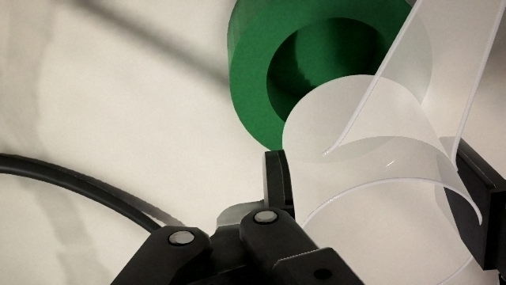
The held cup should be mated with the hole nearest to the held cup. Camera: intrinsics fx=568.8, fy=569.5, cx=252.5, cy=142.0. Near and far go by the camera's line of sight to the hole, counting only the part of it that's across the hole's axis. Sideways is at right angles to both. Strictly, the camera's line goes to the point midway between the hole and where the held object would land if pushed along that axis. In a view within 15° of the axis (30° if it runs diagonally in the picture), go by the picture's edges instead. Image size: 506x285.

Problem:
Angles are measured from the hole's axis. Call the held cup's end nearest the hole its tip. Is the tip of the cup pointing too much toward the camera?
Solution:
Yes
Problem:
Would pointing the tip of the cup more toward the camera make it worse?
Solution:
Yes
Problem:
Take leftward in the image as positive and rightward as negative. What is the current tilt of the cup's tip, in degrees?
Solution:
-3°
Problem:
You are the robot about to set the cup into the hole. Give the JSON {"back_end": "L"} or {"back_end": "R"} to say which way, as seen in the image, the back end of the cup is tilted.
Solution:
{"back_end": "L"}
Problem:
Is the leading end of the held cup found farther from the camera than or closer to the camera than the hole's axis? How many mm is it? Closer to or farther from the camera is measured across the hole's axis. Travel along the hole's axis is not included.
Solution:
2.3 mm farther
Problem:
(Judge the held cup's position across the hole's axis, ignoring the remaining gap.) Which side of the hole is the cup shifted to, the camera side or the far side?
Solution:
The far side, 2.3 mm.
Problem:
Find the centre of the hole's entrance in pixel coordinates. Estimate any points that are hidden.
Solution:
(331, 80)
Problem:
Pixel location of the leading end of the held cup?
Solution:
(351, 130)
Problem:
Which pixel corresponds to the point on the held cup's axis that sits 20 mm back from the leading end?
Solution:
(363, 172)
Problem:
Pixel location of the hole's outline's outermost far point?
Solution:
(351, 130)
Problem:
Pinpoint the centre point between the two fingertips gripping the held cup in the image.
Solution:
(359, 170)
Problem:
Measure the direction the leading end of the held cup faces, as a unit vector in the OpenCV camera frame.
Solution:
[-0.05, -0.63, 0.77]
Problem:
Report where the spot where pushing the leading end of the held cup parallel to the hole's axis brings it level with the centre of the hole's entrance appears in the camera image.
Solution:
(333, 85)
